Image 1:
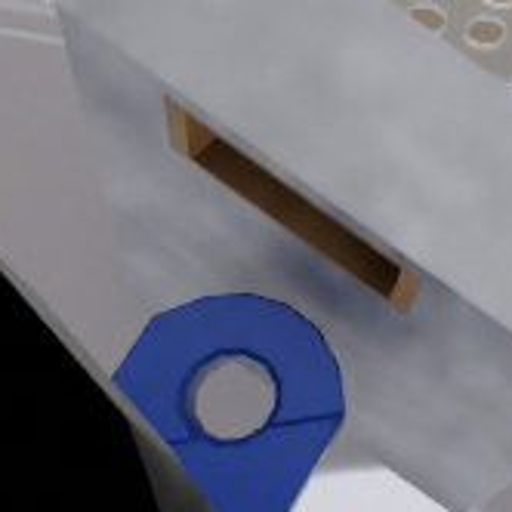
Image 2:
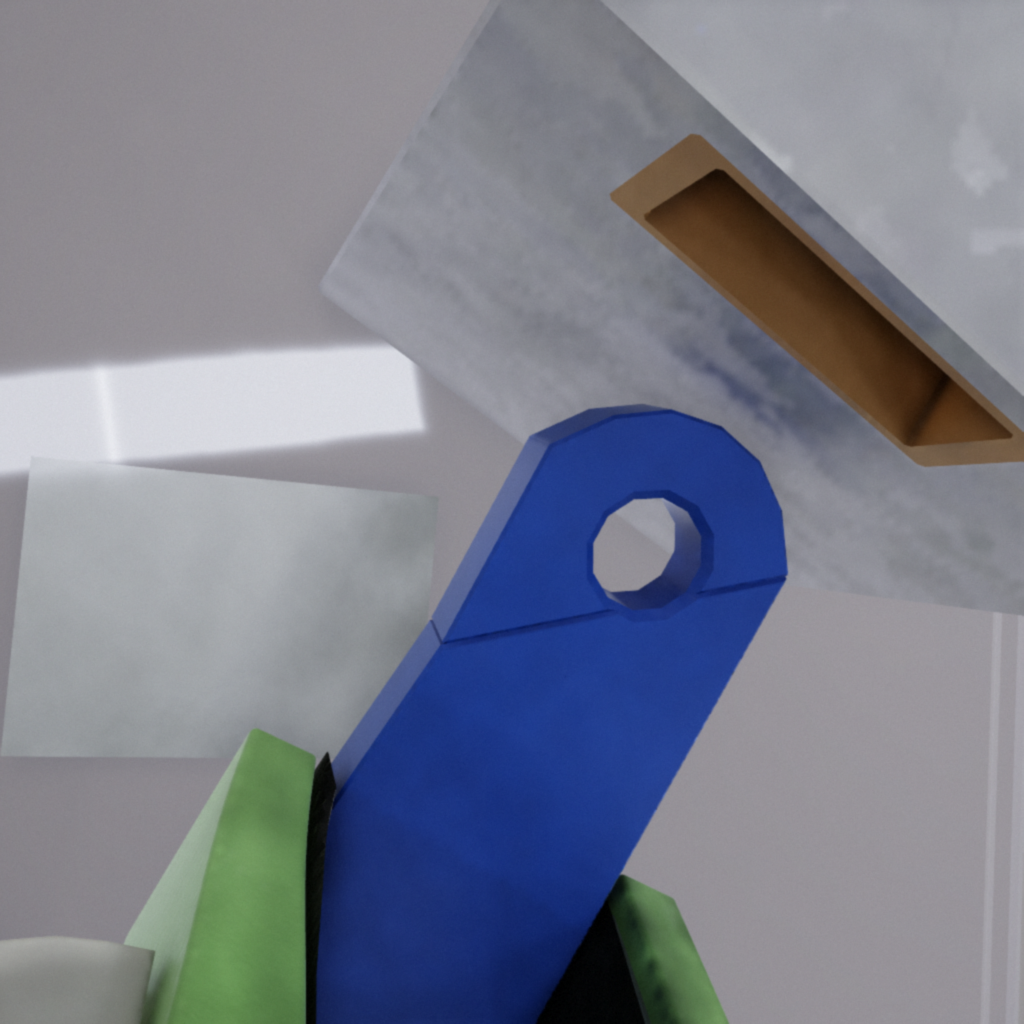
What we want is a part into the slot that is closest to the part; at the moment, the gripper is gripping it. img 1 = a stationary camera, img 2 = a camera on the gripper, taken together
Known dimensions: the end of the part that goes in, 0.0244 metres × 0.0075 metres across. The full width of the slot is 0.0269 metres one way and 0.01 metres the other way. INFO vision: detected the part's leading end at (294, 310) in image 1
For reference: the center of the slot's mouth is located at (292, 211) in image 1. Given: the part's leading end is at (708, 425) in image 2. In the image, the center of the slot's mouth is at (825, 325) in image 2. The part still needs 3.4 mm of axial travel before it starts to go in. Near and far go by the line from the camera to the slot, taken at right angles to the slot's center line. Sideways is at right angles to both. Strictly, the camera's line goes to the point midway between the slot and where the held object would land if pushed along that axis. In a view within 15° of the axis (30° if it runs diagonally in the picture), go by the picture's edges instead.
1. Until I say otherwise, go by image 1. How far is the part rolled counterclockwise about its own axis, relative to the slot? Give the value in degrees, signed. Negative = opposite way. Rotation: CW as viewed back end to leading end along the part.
1

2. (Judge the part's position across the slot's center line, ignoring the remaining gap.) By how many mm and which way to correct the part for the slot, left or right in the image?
7.7 mm left

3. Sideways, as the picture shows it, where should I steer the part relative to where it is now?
Further left

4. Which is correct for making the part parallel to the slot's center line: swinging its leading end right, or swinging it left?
Right

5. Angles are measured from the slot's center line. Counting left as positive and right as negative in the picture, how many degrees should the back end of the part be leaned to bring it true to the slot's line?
8°

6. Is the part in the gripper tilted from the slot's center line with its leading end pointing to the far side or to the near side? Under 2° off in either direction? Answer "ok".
Near side

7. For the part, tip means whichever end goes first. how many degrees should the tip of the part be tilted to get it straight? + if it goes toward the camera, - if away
-11°

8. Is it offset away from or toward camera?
Away

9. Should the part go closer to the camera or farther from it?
Closer
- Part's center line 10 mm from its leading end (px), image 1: (244, 383)
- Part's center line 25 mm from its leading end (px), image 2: (556, 676)
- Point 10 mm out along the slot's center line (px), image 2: (752, 447)
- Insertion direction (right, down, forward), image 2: [0.53, -0.83, 0.18]
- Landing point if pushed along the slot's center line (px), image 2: (727, 393)
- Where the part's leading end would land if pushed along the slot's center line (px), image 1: (312, 290)
